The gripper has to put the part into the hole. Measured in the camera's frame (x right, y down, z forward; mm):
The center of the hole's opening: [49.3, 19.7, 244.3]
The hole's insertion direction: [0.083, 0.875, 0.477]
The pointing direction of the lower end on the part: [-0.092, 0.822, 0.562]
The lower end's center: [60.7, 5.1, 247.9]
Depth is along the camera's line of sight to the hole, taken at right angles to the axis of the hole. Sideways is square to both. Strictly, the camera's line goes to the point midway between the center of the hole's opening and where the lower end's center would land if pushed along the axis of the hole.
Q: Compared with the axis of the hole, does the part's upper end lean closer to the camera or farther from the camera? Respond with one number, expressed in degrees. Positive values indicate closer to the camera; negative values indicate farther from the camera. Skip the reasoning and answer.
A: 4

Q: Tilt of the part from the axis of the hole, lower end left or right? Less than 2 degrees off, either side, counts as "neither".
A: left

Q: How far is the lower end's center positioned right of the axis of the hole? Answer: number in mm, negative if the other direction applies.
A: 10.0

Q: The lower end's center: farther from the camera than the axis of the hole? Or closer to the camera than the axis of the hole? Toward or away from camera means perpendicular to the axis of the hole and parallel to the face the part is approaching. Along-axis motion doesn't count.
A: farther
